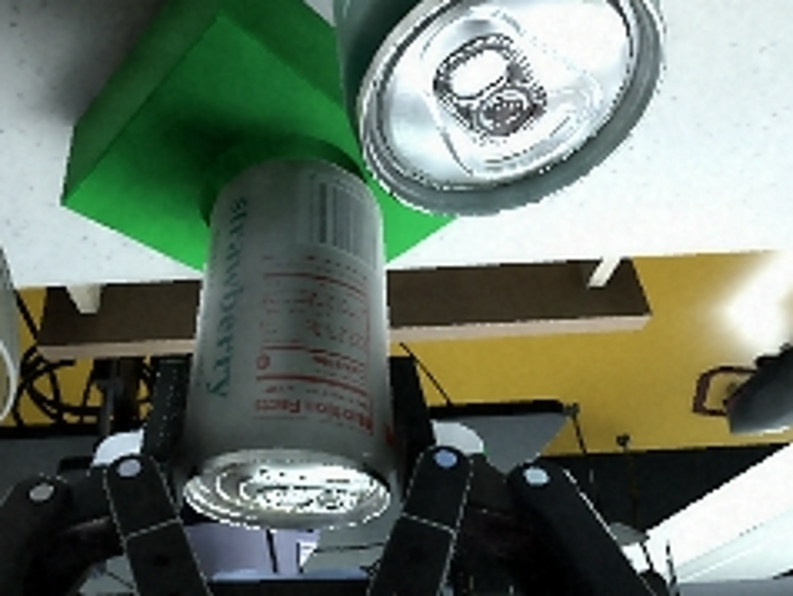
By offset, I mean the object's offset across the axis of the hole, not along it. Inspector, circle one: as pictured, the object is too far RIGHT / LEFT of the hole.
Right
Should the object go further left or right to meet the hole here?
left
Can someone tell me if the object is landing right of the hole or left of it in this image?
It's landing right of it.
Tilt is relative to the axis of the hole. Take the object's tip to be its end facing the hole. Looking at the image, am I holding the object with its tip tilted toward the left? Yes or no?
No
